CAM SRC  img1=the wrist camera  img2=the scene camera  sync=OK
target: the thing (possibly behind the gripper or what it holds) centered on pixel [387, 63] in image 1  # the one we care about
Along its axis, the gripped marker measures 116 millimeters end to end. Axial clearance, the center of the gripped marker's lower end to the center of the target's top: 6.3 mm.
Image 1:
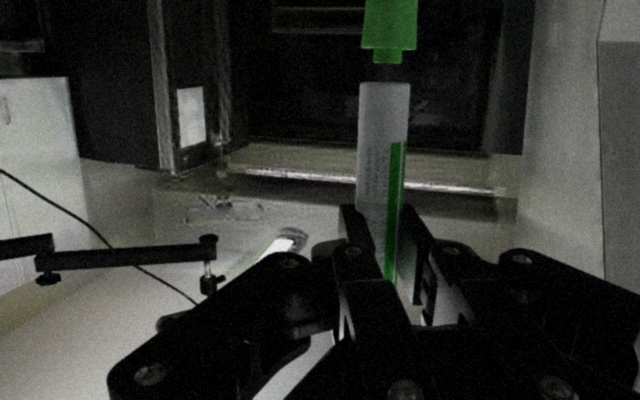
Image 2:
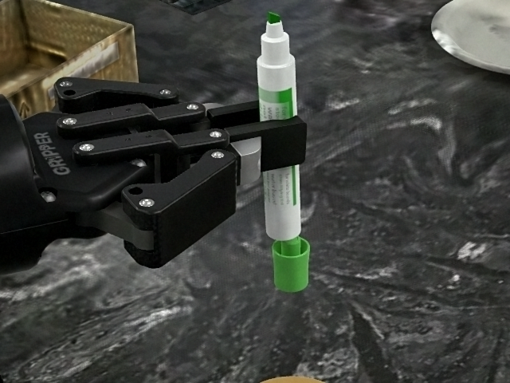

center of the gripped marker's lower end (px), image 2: (283, 231)
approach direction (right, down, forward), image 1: [0.03, -0.95, -0.30]
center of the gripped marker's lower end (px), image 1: (385, 82)
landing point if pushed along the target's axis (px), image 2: (283, 242)
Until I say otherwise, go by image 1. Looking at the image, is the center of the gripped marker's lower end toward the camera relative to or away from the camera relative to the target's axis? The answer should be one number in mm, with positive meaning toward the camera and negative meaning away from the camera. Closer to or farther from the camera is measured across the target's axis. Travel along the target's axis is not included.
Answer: 4.5
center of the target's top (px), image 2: (290, 238)
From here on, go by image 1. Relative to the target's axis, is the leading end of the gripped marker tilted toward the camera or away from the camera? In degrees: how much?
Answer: away, 1°
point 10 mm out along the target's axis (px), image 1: (385, 93)
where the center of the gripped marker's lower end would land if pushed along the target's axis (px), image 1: (386, 63)
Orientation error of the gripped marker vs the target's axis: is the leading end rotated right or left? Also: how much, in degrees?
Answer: left, 1°
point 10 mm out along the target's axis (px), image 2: (290, 221)
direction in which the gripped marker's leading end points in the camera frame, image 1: [0.01, -0.96, -0.29]
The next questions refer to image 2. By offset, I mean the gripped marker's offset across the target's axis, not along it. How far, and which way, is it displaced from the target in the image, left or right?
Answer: 3.5 mm left
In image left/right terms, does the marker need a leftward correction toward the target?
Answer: No
